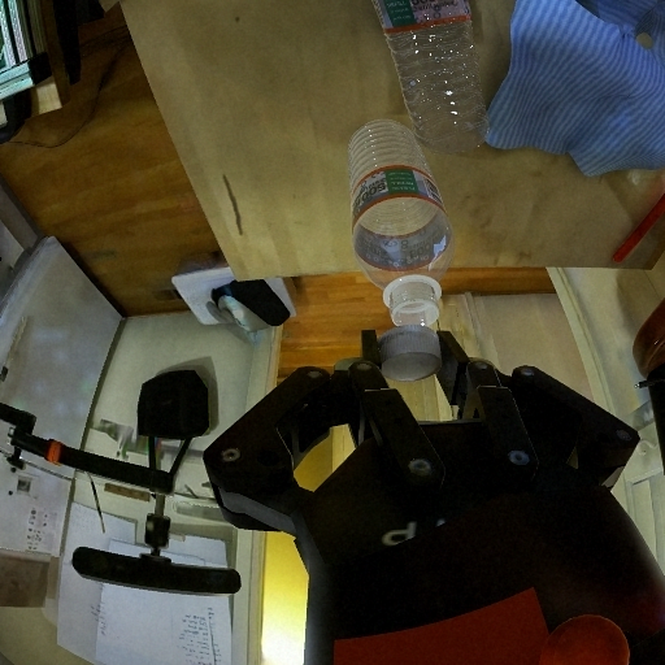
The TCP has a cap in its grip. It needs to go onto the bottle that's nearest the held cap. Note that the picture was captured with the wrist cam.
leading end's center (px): [407, 342]
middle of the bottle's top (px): [415, 316]
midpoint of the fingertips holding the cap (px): [404, 347]
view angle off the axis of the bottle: 55 degrees
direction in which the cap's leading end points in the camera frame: [0.02, -0.82, 0.56]
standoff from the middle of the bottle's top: 16 mm
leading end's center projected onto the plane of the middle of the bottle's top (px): [404, 315]
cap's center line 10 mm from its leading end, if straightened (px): [409, 360]
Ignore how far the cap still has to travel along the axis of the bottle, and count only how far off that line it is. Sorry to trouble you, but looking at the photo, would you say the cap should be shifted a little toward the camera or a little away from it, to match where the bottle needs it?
away
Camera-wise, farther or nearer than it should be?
Nearer
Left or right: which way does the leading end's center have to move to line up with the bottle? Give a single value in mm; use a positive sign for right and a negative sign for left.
+6
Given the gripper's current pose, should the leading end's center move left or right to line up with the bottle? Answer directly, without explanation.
right
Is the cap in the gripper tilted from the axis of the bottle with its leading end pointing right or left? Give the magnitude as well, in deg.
left, 1 degree
